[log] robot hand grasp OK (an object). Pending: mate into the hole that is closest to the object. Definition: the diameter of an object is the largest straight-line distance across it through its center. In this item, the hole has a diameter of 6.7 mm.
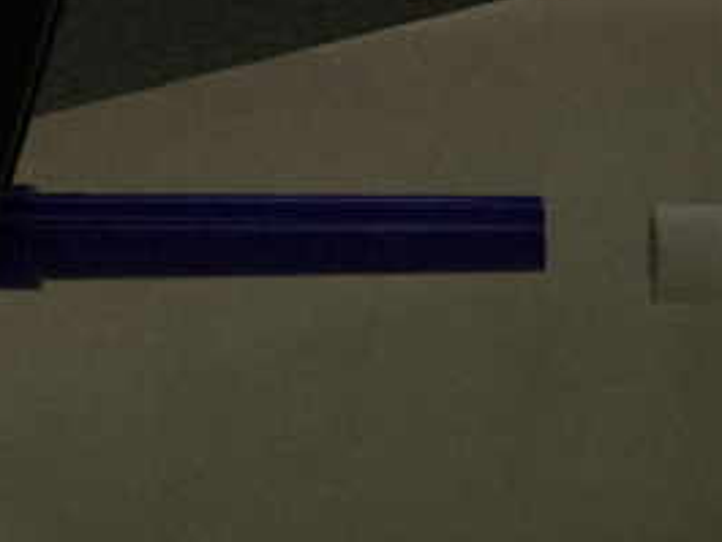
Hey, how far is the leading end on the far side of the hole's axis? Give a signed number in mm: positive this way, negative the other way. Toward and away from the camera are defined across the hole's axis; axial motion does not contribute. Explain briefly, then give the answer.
Leading end at (543, 233), hole at (653, 255)
Gap along the axis ≈ 8.9 mm
Pushed straight in, it lands at (657, 234)
Its miss has a component of 4.5 px toward the camera
Scale that way ≈ 1.51 px/mm
Offset = 4.5 / 1.51 = 3.0 mm
Final answer: -3.0

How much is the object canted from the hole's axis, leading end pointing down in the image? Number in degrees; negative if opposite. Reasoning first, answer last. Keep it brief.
Leading end at (543, 233)
30 mm back along its center line: (131, 236)
If it were straight, that would be at (131, 232)
The difference has a component of 4.3 px down in the image
At about 13.61 px/mm, that's 4.3 / 13.61 = 0.3 mm
Its back end leans asin(0.3 / 30) = 1° that way, so its leading end points up in the image
Final answer: -1

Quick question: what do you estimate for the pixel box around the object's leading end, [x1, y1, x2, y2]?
[540, 195, 546, 272]

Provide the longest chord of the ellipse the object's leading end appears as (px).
77 px

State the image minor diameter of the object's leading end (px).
5 px

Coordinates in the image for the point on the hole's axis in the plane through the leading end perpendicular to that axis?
(541, 255)
